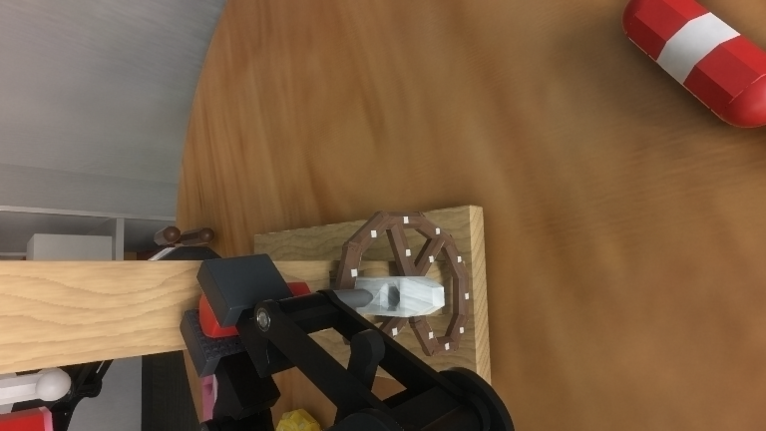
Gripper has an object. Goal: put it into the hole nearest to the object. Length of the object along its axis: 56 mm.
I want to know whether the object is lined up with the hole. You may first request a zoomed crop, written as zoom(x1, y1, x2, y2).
zoom(340, 250, 440, 350)
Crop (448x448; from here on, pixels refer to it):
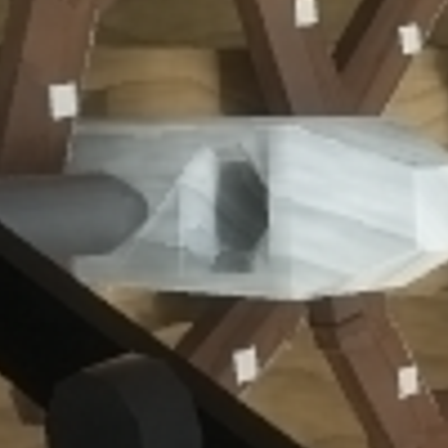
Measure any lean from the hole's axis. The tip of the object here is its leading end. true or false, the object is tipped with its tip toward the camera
true
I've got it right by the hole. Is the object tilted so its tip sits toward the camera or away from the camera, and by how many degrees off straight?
Tip toward the camera, 4.4°
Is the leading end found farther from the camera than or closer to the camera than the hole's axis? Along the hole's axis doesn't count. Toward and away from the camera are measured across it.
farther
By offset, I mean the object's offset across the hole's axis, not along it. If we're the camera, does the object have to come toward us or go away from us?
toward us
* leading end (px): (140, 208)
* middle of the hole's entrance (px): (222, 207)
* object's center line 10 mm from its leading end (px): (34, 218)
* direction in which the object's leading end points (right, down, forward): [0.76, 0.04, 0.65]
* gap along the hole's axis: 3.0 mm
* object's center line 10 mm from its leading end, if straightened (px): (40, 216)
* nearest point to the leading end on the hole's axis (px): (194, 209)
